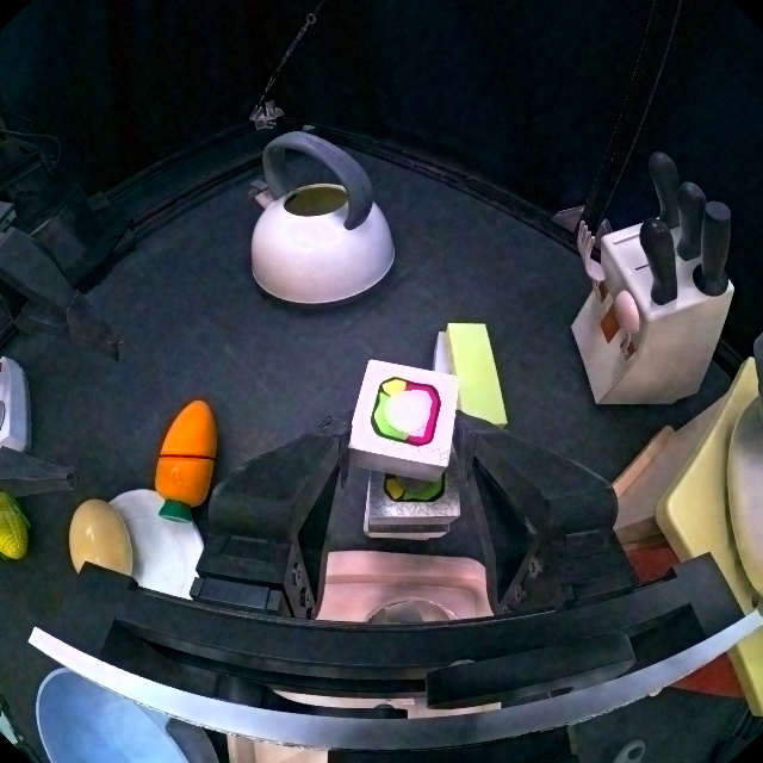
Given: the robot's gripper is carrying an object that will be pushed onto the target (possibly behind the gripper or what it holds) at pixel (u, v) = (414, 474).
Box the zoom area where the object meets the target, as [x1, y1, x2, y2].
[280, 300, 550, 570]
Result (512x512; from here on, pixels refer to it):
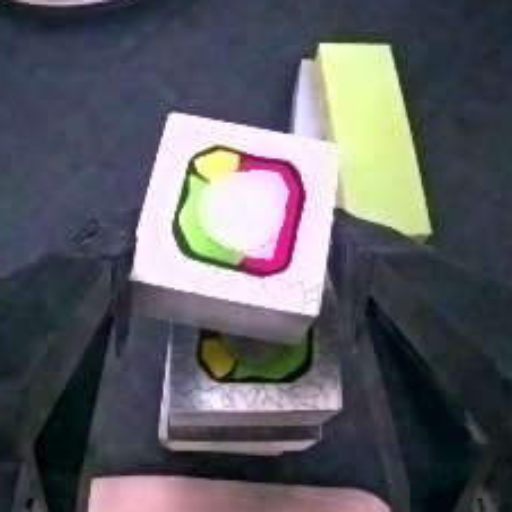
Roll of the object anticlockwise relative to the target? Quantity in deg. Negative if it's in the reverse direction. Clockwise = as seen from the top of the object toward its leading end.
-11
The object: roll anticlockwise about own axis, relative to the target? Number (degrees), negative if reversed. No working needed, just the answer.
-11
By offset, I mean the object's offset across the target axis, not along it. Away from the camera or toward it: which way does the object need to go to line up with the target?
toward
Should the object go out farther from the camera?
No
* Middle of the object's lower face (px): (231, 252)
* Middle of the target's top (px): (256, 330)
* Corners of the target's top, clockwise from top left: (171, 251), (335, 254), (344, 410), (167, 411)
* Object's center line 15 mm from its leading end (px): (236, 225)
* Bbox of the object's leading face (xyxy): [131, 164, 321, 347]
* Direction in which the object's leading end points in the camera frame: [-0.02, 0.50, 0.87]
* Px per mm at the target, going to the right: 4.5
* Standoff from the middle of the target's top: 3.7 mm
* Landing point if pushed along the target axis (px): (229, 258)
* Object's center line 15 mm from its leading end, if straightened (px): (236, 224)
